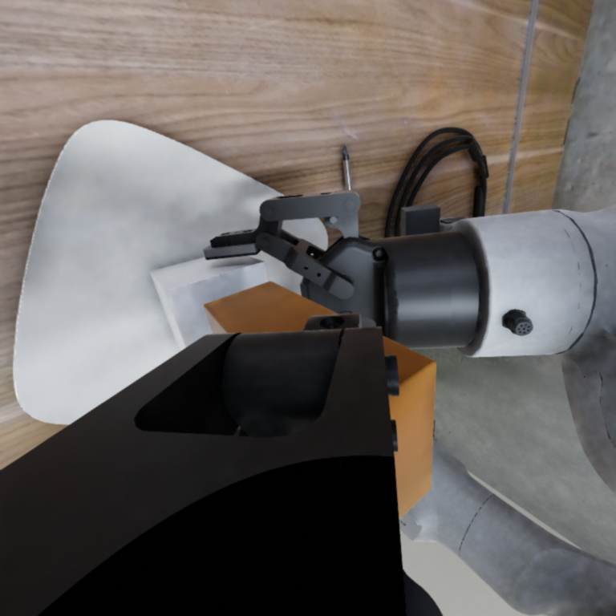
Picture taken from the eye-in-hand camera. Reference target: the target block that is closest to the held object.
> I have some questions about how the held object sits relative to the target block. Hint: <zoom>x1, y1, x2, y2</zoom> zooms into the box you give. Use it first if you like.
<zoom>80, 180, 320, 420</zoom>
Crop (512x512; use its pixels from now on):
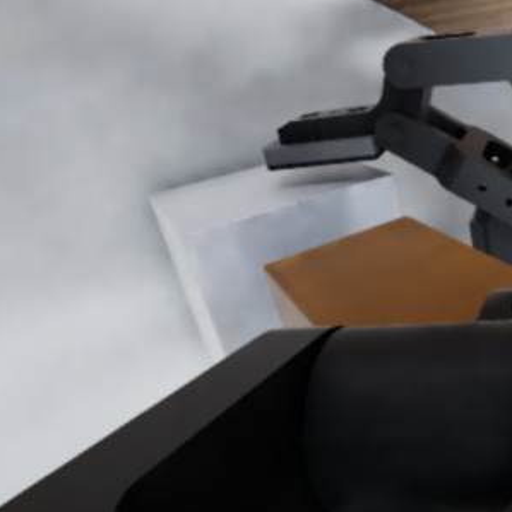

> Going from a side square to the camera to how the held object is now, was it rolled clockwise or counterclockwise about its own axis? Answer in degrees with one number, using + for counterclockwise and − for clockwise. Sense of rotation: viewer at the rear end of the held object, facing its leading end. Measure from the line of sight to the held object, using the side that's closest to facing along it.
-26

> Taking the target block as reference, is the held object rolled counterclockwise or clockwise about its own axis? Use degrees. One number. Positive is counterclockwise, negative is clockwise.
1

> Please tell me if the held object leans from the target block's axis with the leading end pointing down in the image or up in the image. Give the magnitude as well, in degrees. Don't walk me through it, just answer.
0°

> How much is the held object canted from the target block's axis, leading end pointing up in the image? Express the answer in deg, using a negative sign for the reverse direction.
0

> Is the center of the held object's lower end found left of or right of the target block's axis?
left

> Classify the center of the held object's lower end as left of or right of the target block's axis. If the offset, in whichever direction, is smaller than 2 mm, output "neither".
left

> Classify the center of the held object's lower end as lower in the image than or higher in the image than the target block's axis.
higher

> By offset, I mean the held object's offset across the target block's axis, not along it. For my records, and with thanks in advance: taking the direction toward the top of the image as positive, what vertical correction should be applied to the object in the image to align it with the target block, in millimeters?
-4.7 mm
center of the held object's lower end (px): (364, 333)
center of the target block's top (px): (323, 298)
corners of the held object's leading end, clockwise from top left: (260, 264), (407, 213), (446, 387), (324, 448)
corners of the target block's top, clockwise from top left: (179, 236), (395, 172), (430, 343), (250, 427)
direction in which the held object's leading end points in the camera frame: [-0.54, -0.29, 0.79]
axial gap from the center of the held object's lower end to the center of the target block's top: 41.6 mm
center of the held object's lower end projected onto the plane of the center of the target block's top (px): (308, 287)
